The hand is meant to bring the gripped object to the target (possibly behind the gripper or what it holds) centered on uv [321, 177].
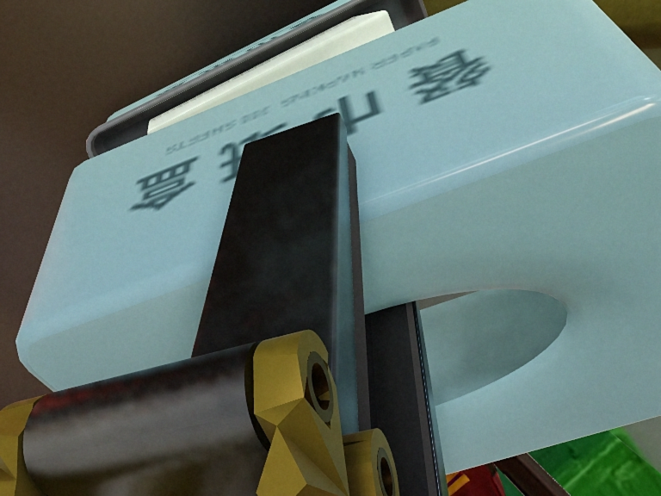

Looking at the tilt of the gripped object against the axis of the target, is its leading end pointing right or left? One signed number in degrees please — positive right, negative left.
9
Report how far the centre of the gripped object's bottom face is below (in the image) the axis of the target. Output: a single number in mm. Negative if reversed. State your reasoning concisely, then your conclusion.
Leading end at (359, 216), target at (321, 177)
Gap along the axis ≈ 40.3 mm
Pushed straight on, it lands at (328, 192)
Its miss has a component of 16.0 px down in the image
Scale that way ≈ 2.45 px/mm
Offset = 16.0 / 2.45 = 6.5 mm
Final answer: 6.5
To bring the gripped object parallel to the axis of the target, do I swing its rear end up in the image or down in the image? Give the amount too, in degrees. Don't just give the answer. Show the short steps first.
Leading end at (359, 216)
30 mm back along its center line: (371, 275)
If it were straight, that would be at (390, 240)
The difference has a component of 36.3 px down in the image
At about 3.17 px/mm, that's 36.3 / 3.17 = 11.5 mm
Its rear end leans asin(11.5 / 30) = 23° that way, so its leading end points up in the image
Final answer: up, 23°
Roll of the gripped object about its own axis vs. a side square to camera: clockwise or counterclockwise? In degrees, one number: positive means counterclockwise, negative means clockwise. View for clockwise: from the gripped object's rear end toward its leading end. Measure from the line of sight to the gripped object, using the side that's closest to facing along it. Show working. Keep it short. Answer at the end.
Across its leading end, its midline runs from (154, 291) to (594, 130)
Square to the camera, that would run from (134, 262) to (594, 168)
So it's rolled about 11° counterclockwise
Final answer: 11
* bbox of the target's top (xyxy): [144, 7, 467, 329]
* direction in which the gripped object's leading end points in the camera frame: [-0.08, -0.64, 0.76]
